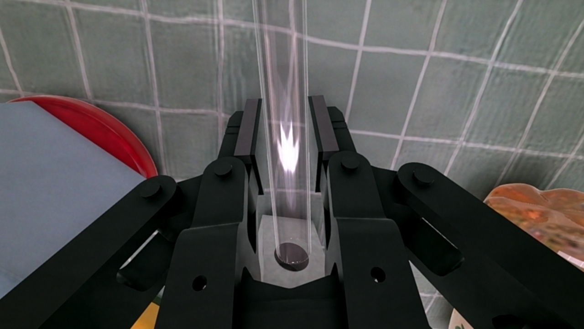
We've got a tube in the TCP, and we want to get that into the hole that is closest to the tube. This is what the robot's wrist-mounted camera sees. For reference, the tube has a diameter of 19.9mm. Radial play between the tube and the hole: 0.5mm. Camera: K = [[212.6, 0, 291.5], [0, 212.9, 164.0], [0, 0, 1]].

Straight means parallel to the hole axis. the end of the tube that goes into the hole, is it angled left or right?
right

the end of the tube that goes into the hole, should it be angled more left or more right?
left

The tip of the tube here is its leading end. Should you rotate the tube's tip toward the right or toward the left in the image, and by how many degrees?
Toward the left, 17°
